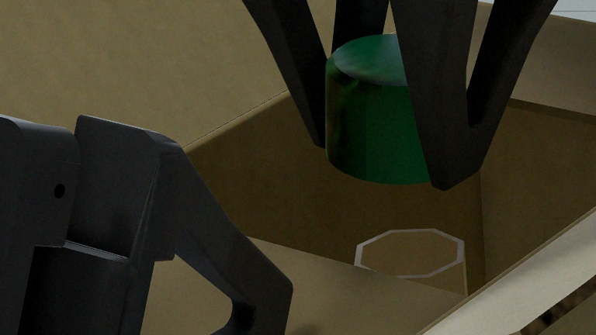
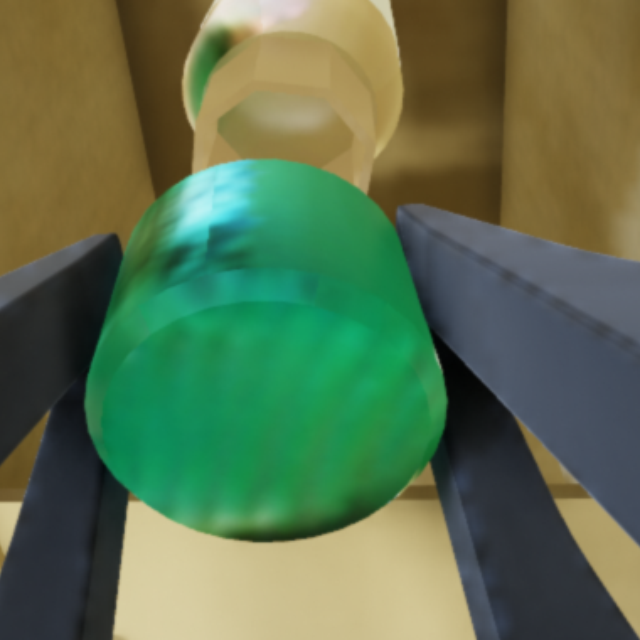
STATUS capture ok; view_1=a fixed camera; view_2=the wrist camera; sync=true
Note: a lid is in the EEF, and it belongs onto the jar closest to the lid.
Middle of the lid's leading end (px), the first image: (394, 152)
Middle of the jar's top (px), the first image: (409, 252)
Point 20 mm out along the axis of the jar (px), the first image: (403, 173)
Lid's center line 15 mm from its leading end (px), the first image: (396, 92)
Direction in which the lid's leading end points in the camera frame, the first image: [0.00, 0.89, 0.45]
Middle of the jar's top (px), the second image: (280, 167)
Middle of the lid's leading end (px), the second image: (264, 285)
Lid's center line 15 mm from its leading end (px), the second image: (268, 373)
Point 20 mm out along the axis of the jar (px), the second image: (272, 243)
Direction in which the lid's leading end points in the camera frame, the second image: [0.01, -0.45, 0.89]
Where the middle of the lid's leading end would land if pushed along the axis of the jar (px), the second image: (277, 179)
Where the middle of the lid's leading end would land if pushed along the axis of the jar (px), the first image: (402, 255)
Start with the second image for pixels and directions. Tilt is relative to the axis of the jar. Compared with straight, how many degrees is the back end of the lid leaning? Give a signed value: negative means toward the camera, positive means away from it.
-2.1°
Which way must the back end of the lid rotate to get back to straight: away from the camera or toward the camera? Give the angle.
Away from the camera, 2.1°
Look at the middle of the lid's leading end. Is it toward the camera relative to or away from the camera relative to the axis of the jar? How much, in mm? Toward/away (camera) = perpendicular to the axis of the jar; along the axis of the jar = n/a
Away, 1.9 mm
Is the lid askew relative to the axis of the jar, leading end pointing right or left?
Left
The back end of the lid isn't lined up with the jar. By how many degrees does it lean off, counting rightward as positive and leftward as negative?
+5.2°
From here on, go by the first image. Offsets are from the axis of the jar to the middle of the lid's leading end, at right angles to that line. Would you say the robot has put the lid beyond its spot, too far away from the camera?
No
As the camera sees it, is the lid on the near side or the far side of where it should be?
the near side
